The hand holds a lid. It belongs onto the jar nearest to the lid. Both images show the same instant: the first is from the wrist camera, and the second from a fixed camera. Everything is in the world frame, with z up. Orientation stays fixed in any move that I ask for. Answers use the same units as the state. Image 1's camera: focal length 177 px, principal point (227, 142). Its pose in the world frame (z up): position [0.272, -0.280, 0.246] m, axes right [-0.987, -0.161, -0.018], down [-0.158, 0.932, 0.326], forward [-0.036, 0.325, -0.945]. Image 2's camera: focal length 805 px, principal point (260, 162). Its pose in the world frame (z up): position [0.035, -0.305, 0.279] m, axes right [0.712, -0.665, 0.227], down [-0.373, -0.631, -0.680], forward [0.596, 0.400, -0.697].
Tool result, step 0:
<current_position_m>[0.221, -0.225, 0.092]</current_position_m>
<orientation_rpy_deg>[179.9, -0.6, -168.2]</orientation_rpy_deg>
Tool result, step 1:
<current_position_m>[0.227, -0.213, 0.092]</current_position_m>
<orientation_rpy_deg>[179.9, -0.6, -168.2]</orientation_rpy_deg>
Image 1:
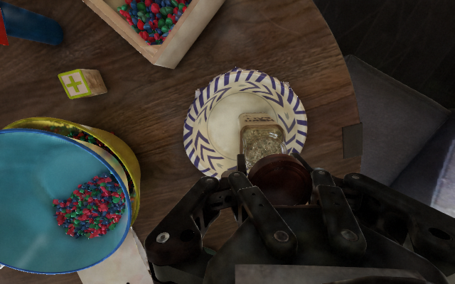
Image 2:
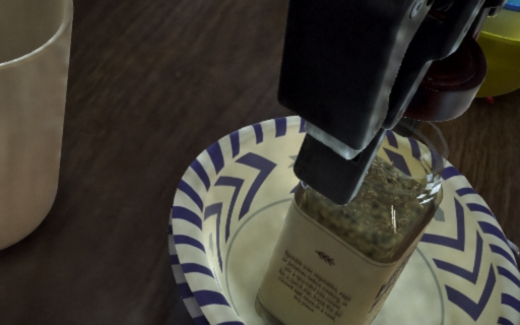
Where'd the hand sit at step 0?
[0.221, -0.225, 0.092]
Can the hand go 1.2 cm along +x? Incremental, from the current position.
[0.012, 0.000, 0.000]
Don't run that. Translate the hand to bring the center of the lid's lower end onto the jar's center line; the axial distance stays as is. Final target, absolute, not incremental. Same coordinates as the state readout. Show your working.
Now at [0.227, -0.213, 0.092]
Move by [0.003, -0.005, 0.000]
x: 0.227 + 0.003 = 0.230
y: -0.213 - 0.005 = -0.218
z: 0.092 + 0.000 = 0.092
Answer: [0.230, -0.218, 0.092]
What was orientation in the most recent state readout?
[179.9, -0.6, -168.2]
